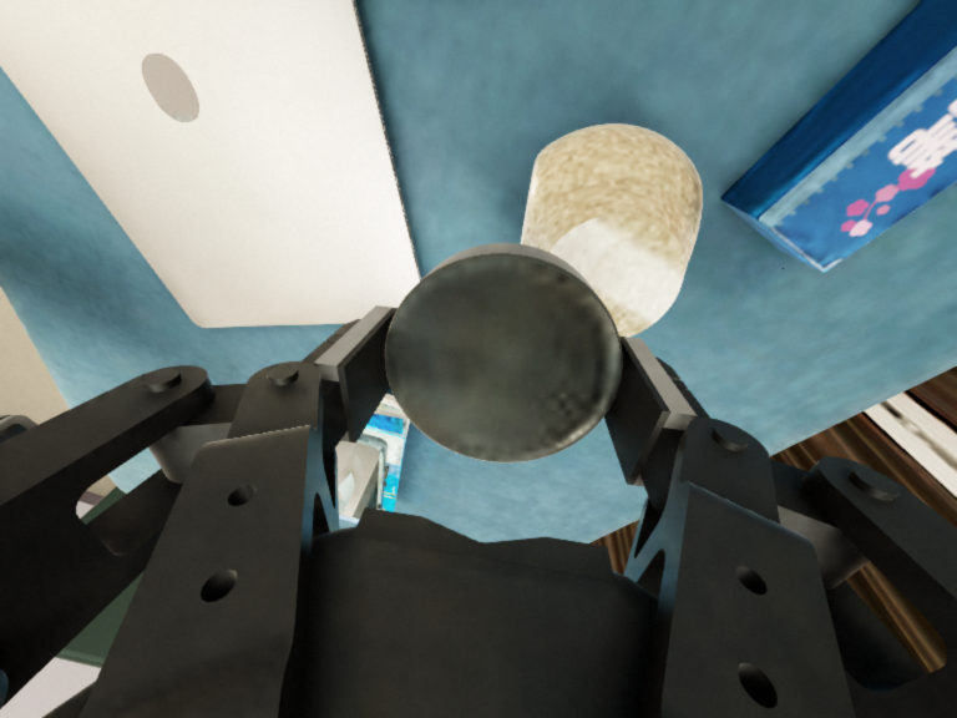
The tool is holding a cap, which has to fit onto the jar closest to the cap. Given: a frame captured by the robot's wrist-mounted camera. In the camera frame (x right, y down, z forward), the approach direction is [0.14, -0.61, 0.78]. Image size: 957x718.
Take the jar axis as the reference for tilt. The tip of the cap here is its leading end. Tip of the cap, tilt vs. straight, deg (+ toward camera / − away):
-9°
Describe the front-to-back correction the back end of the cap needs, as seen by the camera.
Leaning away from the camera
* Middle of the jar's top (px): (606, 286)
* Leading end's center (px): (501, 348)
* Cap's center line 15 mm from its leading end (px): (499, 370)
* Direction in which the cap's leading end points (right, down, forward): [0.11, -0.47, 0.88]
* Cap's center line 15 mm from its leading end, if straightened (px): (497, 378)
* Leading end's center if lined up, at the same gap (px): (627, 340)
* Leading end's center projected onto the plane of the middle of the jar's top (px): (509, 295)
